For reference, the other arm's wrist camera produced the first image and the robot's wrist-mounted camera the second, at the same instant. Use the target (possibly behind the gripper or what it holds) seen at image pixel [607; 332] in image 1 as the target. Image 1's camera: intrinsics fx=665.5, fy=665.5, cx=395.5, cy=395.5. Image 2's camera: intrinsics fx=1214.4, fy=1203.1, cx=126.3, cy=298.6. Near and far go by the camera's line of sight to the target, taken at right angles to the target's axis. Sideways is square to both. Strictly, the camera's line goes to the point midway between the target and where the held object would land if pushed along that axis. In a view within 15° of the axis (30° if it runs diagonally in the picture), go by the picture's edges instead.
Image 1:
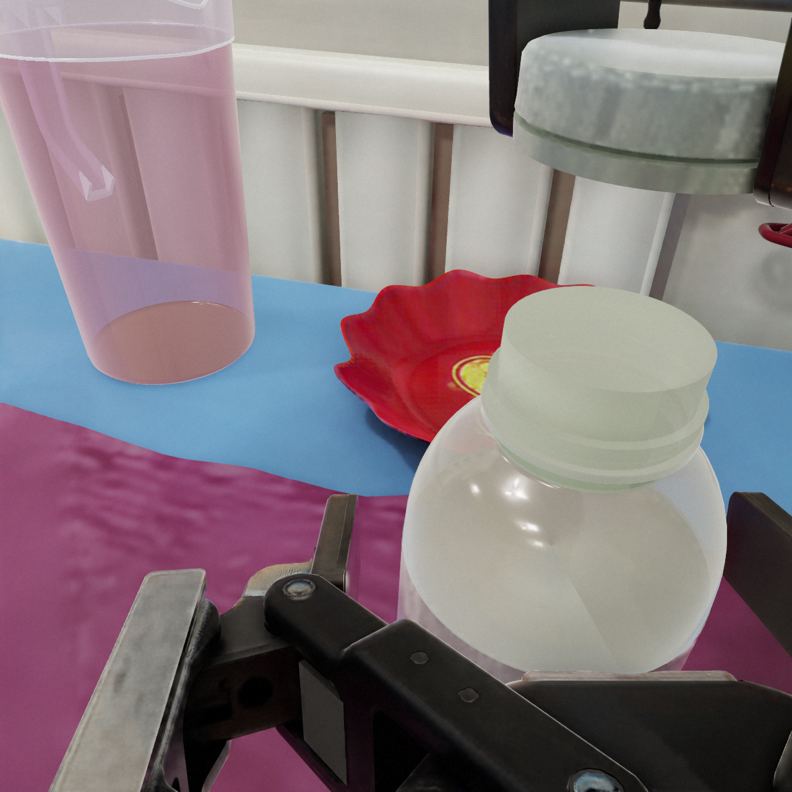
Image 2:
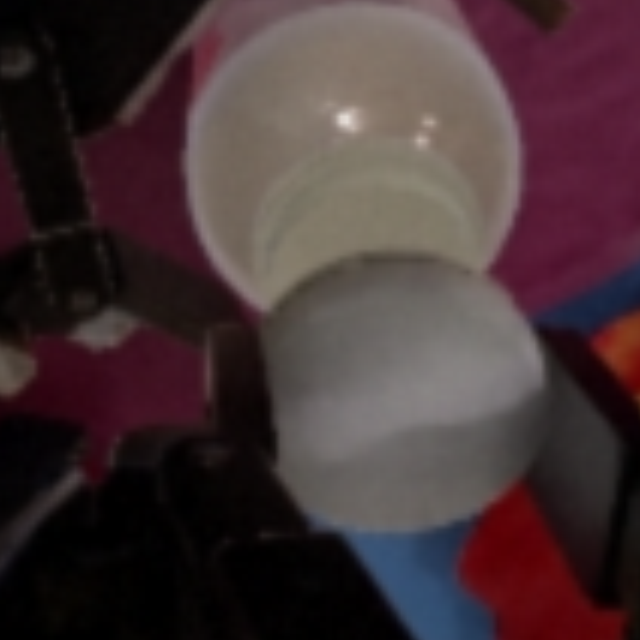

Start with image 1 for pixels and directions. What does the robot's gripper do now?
Move the held cap 1 mm left and 3 mm to the far side. Then slide it straight on.
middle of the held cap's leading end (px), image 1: [655, 145]
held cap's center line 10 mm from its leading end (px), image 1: [674, 65]
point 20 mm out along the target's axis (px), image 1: [633, 219]
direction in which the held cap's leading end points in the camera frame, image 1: [-0.02, 0.81, 0.59]
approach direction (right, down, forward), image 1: [-0.01, 0.81, 0.59]
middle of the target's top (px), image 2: [375, 286]
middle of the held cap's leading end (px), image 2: [387, 374]
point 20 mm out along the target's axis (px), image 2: [391, 347]
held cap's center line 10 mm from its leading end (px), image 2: [397, 413]
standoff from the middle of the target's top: 32 mm
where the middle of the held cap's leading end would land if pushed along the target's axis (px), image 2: [361, 272]
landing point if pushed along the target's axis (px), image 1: [609, 343]
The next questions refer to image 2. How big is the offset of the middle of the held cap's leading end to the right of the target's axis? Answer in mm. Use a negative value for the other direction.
-2
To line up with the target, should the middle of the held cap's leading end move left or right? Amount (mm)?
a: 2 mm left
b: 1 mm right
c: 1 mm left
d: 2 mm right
d
